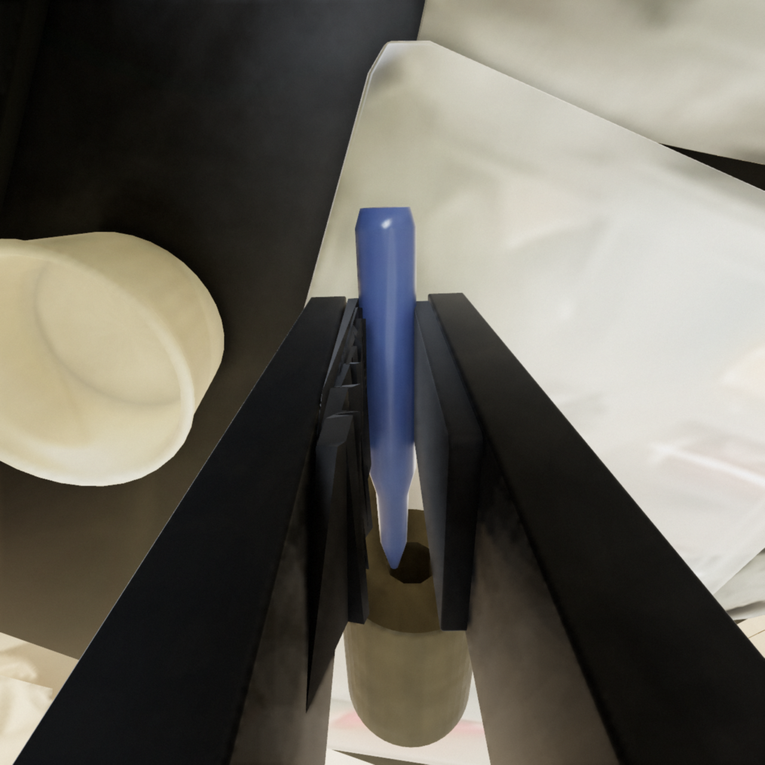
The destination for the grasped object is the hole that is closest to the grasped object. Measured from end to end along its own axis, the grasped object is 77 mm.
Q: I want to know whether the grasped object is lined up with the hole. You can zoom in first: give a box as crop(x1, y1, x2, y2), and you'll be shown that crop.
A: crop(290, 420, 530, 660)
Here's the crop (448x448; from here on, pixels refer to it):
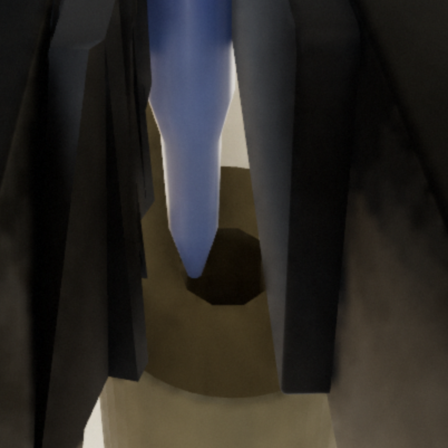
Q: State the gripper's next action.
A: Swing the grasped object's rear end 4° to the near side, pivoting on its leading end. Shift the grasped object 4.0 mm right and 3.8 mm to the far side. Then guide it straight in.
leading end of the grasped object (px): [194, 272]
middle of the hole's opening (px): [225, 264]
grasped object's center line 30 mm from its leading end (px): [189, 69]
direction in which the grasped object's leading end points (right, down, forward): [0.03, 0.91, 0.41]
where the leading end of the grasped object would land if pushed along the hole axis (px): [194, 289]
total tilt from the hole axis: 4°
